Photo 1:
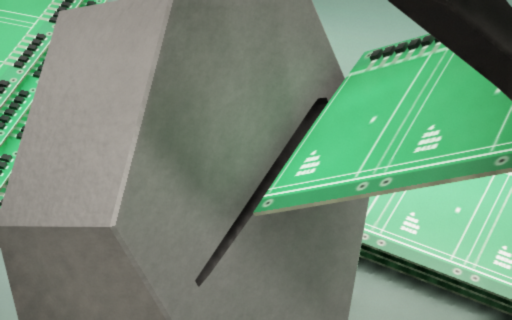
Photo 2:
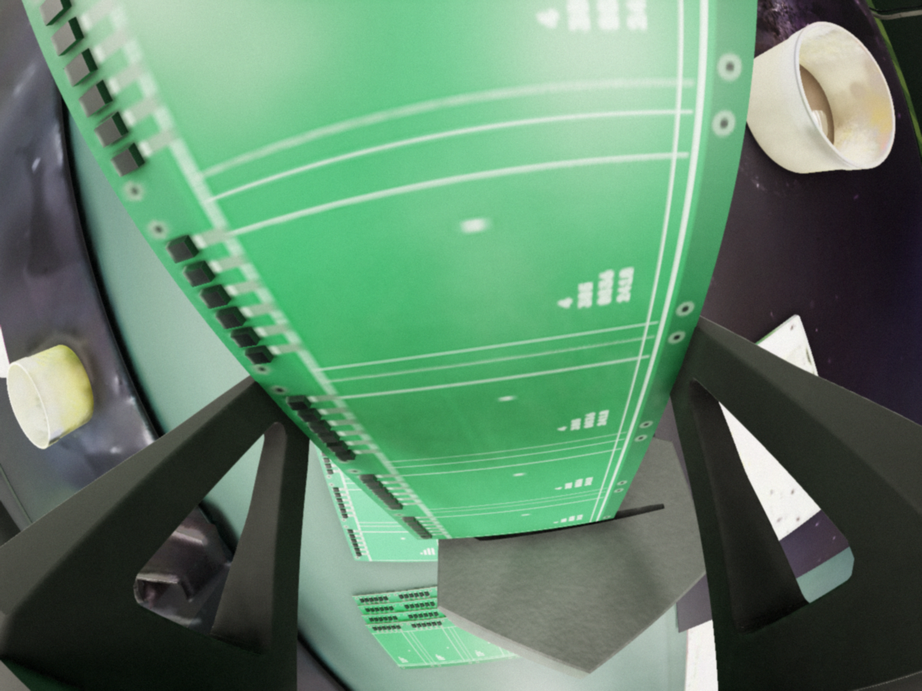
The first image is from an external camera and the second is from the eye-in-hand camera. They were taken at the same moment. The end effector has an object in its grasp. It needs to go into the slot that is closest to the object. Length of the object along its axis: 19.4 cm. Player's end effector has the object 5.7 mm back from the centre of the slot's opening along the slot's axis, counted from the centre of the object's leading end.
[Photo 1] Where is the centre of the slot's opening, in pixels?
(268, 184)
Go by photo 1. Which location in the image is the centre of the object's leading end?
(314, 126)
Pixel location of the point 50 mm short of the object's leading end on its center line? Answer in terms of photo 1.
(461, 91)
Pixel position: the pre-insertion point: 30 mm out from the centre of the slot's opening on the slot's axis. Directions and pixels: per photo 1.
(358, 181)
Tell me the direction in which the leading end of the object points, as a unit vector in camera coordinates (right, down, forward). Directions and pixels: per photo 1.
[-0.74, 0.16, 0.66]
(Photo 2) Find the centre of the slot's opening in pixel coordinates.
(569, 522)
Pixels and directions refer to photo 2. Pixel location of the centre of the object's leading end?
(514, 531)
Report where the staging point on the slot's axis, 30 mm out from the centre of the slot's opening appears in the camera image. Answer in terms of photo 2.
(572, 488)
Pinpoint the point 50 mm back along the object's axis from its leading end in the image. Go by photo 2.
(503, 490)
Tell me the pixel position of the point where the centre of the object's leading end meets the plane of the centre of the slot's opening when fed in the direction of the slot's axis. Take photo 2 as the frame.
(515, 536)
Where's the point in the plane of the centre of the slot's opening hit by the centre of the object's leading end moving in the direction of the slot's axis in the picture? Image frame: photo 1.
(298, 127)
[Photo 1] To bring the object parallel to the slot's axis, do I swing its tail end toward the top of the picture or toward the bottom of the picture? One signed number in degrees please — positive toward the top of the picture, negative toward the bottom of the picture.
-7
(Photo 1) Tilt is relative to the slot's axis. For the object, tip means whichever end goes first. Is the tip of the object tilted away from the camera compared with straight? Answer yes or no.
yes
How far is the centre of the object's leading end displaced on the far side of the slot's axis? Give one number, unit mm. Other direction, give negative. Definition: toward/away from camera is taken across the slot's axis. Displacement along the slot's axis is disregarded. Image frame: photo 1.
+16.4
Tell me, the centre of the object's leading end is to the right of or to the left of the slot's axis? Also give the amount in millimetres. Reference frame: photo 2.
left, 22.5 mm
